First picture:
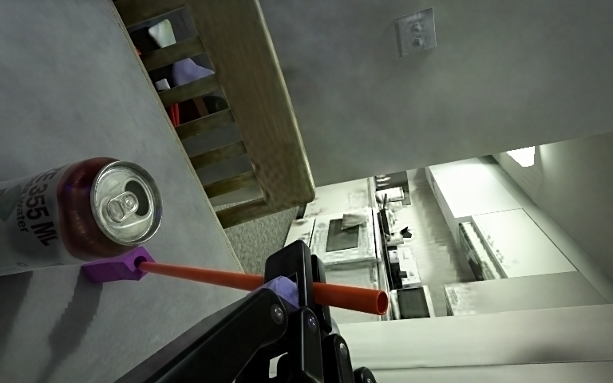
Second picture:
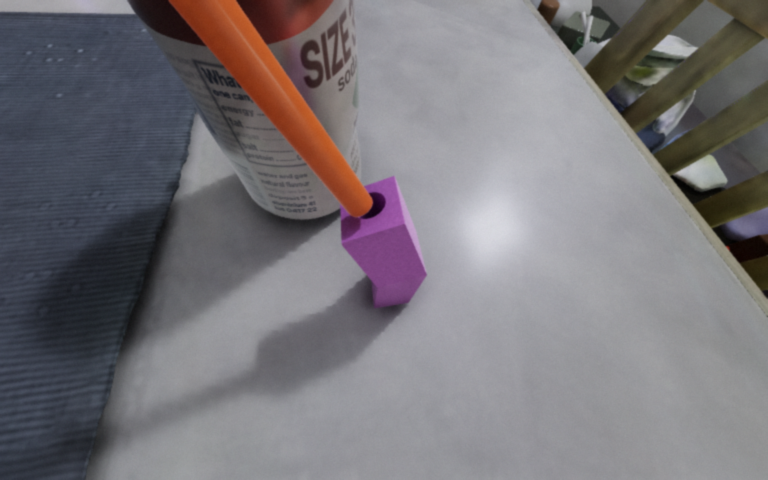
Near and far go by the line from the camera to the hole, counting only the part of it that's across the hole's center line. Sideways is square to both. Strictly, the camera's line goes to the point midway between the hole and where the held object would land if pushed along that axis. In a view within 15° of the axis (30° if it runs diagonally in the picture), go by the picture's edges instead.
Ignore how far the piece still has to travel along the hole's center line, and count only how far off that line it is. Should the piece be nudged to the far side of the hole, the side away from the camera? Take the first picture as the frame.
No

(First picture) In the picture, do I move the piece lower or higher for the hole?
Move it higher in the picture.

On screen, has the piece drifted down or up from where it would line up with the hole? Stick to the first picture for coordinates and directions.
Down

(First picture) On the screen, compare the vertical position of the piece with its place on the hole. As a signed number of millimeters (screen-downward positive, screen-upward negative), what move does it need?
-4 mm

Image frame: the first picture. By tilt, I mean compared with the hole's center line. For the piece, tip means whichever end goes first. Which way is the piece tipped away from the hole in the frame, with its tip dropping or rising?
rising

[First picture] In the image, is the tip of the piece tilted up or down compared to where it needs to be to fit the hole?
up

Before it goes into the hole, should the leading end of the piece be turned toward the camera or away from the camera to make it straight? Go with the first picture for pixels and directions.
toward

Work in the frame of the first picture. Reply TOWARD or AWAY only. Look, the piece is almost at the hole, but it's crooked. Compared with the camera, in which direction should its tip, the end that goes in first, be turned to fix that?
TOWARD
